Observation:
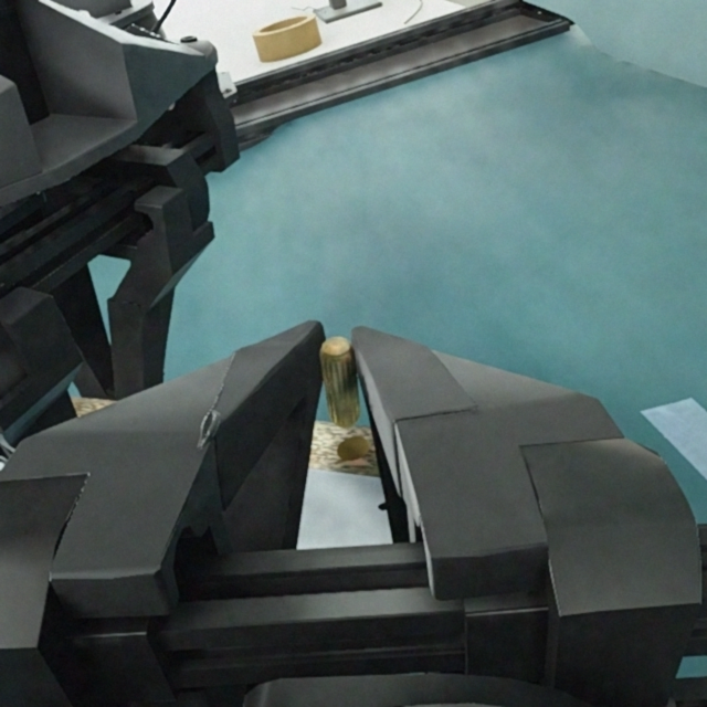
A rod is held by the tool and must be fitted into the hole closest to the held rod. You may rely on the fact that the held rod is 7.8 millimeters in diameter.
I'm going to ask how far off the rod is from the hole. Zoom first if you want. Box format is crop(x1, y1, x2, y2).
crop(240, 290, 450, 500)
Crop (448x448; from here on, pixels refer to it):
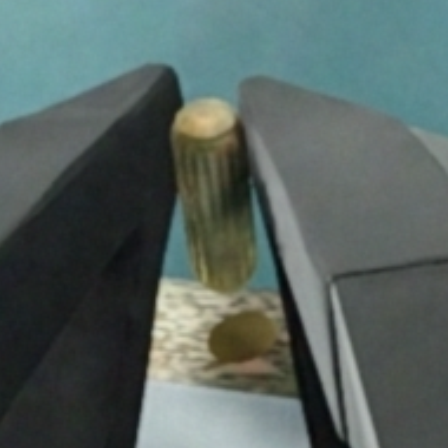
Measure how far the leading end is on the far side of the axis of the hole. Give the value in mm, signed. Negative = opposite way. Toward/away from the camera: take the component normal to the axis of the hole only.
6.5
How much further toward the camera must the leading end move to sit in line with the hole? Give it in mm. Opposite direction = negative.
6.5
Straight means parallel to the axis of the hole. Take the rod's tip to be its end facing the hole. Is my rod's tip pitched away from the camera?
Yes.
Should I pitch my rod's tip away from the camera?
No.
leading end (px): (226, 275)
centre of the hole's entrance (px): (241, 337)
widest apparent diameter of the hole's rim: 72 px
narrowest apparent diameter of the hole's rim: 49 px
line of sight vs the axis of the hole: 47.1 degrees
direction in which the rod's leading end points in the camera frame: [0.08, 0.72, 0.68]
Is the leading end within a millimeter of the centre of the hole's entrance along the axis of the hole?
no
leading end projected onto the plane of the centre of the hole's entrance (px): (234, 299)
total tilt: 11.8 degrees
